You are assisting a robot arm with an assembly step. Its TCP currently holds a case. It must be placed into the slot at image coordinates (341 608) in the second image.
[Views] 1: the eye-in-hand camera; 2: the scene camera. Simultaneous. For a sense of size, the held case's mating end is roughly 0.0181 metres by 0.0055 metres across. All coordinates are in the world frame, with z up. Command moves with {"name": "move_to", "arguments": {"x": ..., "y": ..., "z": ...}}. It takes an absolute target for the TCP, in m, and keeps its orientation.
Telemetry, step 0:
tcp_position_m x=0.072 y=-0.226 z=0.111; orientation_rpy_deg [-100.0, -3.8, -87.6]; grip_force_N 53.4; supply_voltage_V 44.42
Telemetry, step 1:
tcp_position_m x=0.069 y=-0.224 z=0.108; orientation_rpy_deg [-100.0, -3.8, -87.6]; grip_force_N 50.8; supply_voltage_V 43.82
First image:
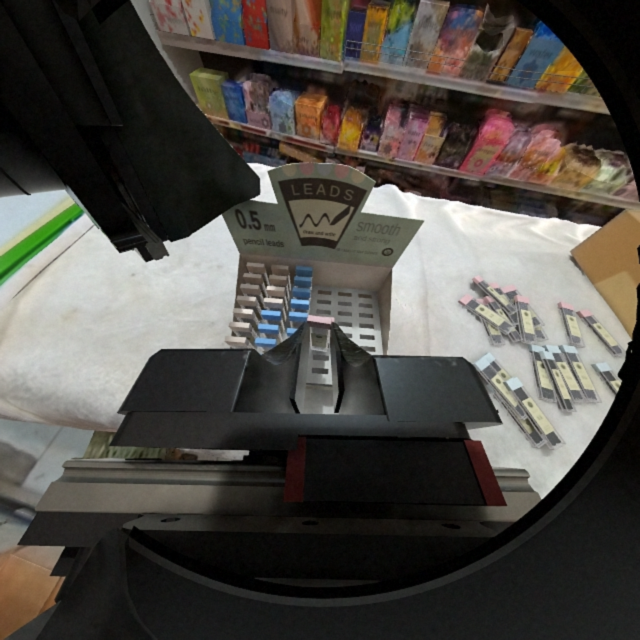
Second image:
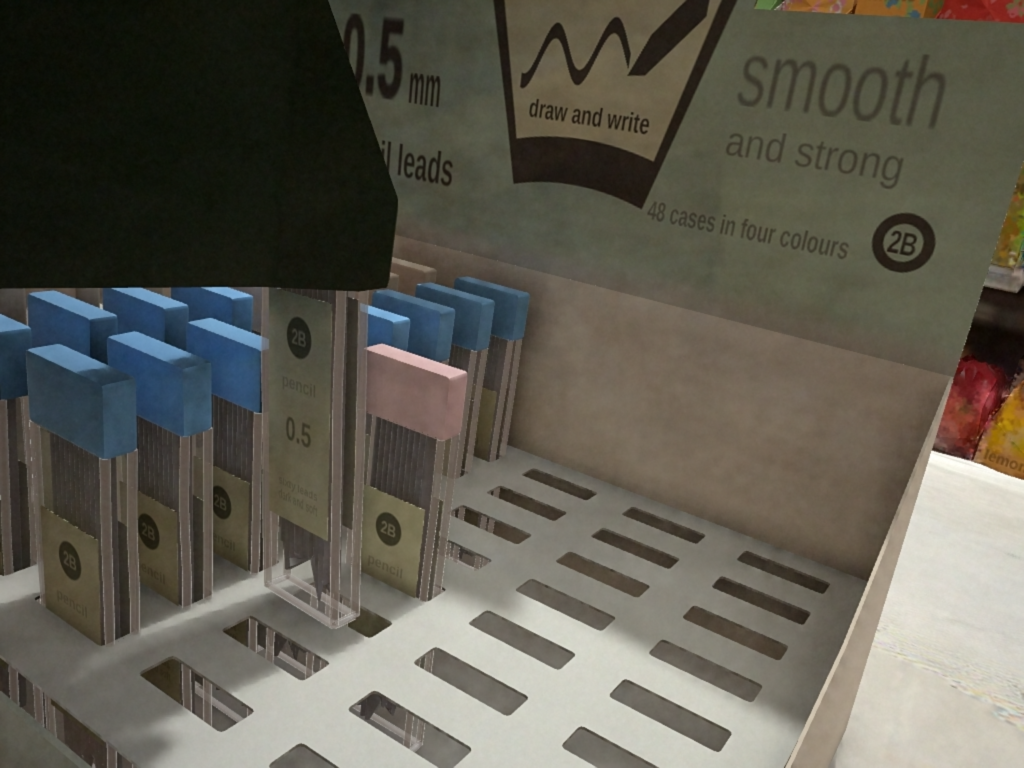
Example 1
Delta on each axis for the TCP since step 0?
x=-0.003 y=0.002 z=-0.003
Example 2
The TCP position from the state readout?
x=0.069 y=-0.224 z=0.108
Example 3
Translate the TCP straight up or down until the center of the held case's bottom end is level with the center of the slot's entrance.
{"name": "move_to", "arguments": {"x": 0.069, "y": -0.224, "z": 0.106}}
